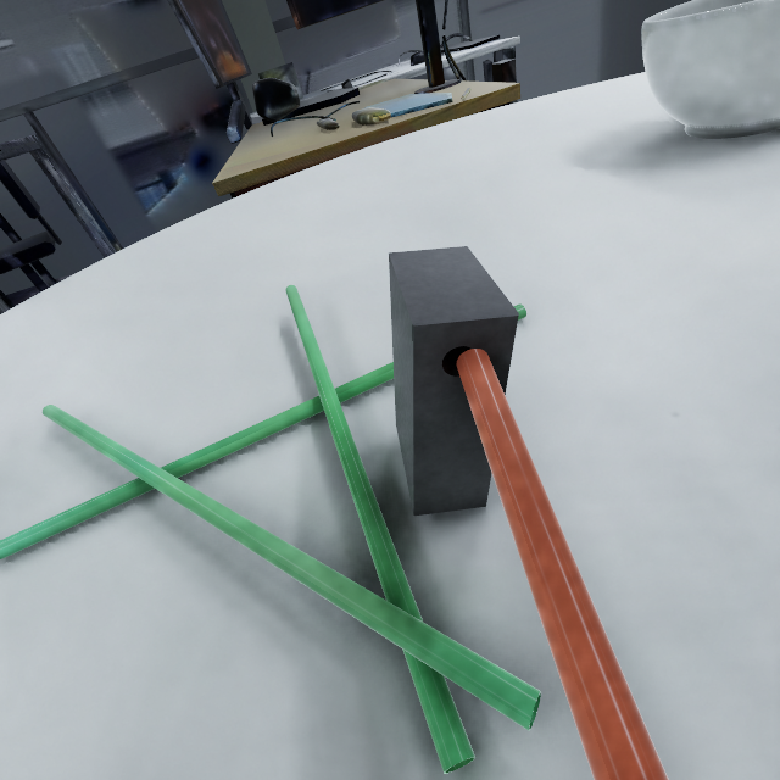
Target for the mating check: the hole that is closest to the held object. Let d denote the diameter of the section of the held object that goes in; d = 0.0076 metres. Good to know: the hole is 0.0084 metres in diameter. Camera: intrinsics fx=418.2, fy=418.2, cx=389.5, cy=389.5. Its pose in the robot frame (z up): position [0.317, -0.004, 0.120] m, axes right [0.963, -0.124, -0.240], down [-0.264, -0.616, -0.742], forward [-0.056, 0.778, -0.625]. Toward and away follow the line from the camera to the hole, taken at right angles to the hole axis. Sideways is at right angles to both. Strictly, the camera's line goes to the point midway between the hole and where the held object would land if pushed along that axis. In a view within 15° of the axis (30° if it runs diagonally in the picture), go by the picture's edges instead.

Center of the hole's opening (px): (459,361)
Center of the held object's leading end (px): (472,361)
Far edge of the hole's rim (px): (466,374)
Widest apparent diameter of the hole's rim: 37 px
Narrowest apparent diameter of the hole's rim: 28 px
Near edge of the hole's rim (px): (453,348)
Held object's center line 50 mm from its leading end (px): (557,581)
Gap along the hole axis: 0.8 mm
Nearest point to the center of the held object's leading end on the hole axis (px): (460,363)
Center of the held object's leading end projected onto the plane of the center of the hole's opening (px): (471,359)
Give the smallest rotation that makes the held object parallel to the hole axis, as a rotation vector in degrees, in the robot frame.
[-6, 0, 2]
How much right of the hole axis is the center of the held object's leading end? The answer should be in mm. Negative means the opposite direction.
2.6
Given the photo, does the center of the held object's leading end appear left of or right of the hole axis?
Right
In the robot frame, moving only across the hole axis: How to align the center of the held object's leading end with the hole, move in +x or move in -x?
-x
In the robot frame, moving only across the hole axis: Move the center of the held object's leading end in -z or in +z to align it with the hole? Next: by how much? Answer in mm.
+z, 0.3 mm
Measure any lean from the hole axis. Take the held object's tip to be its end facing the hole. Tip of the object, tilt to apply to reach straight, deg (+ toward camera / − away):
-5°
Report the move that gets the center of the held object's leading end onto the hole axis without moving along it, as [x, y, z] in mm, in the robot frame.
[-2.7, 0.0, 0.3]
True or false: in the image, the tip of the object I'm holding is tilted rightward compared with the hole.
True
